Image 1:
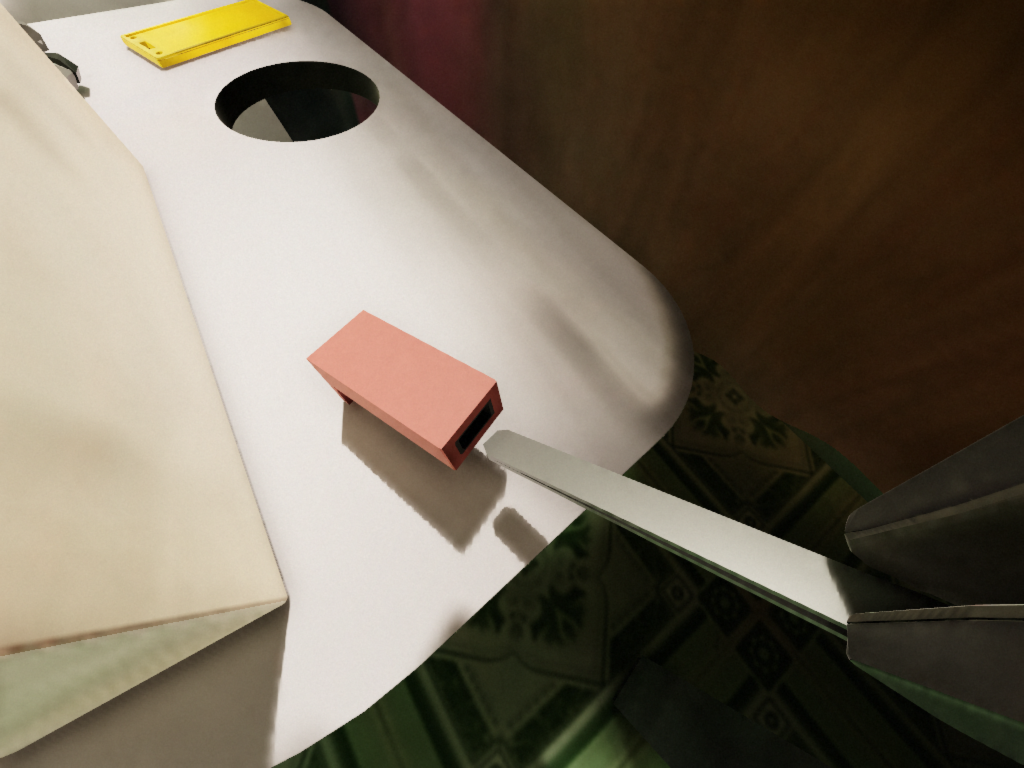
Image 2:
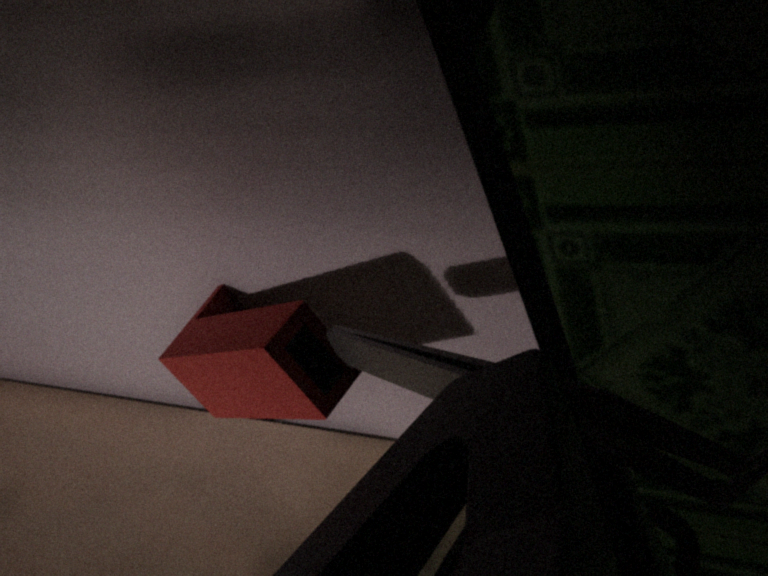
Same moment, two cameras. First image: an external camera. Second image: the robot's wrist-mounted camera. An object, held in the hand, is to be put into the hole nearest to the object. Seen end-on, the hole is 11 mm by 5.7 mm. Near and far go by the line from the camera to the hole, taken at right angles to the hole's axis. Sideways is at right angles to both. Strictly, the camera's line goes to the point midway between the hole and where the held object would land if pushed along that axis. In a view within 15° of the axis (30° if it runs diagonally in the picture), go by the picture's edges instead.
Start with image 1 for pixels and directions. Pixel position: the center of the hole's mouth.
(475, 427)
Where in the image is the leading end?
(490, 440)
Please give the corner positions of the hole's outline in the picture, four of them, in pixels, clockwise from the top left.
(487, 403), (491, 415), (463, 450), (458, 440)
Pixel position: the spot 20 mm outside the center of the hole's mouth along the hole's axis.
(549, 472)
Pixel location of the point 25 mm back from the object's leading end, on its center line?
(583, 483)
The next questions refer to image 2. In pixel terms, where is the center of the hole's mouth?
(315, 359)
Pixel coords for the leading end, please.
(336, 343)
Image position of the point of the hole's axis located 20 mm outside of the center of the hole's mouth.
(379, 355)
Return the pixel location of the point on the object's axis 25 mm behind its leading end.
(394, 362)
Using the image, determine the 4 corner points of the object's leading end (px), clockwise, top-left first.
(323, 332), (332, 325), (349, 353), (340, 360)
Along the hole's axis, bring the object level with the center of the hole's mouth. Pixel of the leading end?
(326, 344)
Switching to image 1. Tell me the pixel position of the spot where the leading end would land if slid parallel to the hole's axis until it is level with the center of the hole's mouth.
(479, 433)
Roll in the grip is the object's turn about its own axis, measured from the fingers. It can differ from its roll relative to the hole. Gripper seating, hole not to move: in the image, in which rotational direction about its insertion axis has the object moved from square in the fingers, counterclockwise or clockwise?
Clockwise
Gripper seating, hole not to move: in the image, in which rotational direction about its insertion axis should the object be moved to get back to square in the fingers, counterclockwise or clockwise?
Counterclockwise
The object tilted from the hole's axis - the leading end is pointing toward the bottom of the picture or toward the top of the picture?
down
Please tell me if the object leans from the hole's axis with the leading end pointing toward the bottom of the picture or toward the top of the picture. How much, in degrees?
5° down
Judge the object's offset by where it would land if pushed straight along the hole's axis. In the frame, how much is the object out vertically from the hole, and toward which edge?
0.9 mm, toward the bottom edge
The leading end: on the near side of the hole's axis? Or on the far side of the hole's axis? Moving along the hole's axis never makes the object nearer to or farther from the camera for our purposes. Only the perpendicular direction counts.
far side
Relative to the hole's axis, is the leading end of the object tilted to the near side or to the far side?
far side
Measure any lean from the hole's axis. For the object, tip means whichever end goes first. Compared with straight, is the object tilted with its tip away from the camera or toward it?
It's tilted with its tip away from the camera.
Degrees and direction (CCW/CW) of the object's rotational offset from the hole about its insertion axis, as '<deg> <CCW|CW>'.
9 CW
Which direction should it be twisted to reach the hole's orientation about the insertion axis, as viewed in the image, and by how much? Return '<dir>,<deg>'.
counterclockwise,9
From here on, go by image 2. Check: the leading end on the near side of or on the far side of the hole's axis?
far side
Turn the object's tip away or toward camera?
toward
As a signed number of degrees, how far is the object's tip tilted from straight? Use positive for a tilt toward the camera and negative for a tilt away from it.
-13°
